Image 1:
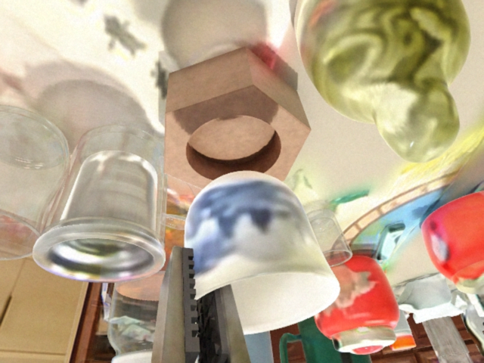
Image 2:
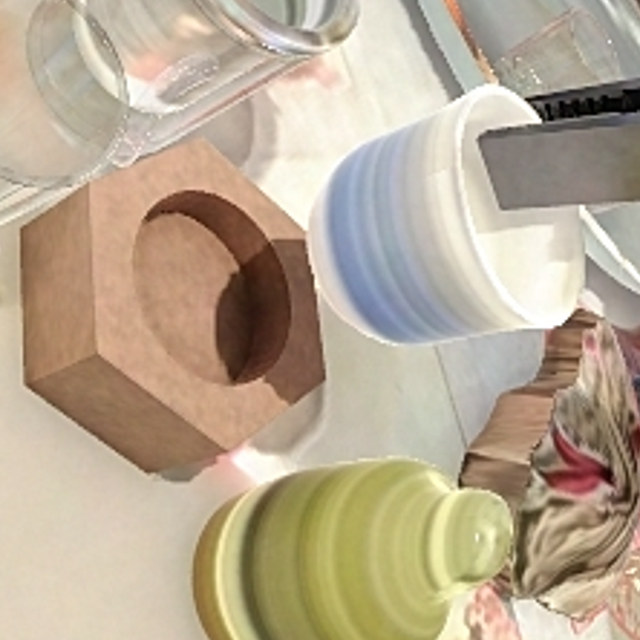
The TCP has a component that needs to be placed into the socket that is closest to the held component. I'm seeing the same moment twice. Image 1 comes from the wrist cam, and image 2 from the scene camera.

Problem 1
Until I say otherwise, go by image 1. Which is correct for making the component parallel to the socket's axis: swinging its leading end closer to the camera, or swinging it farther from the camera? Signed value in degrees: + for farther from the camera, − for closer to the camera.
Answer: -5
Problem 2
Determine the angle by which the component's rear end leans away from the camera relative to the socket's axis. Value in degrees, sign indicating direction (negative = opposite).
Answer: -5
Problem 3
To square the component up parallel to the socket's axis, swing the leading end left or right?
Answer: Right
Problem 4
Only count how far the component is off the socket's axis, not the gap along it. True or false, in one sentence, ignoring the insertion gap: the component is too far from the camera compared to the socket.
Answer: False, it is not too far from the camera.
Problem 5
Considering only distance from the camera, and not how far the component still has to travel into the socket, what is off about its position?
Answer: It is too close to the camera
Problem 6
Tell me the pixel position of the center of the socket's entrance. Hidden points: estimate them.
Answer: x=234, y=153
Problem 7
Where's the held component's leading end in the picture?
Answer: x=239, y=197
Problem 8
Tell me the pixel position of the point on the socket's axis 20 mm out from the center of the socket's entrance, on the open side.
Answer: x=236, y=176
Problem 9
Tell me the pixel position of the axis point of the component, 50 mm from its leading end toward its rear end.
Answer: x=257, y=290
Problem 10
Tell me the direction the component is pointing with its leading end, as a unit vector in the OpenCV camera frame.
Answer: [-0.15, -0.72, 0.67]
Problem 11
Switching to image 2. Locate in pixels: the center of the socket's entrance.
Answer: x=216, y=285
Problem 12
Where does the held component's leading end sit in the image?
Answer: x=352, y=257
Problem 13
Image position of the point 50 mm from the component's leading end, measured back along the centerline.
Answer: x=502, y=211
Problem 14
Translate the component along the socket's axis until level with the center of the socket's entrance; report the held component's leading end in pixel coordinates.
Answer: x=248, y=302
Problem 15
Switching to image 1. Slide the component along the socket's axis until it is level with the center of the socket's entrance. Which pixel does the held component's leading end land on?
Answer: x=233, y=138
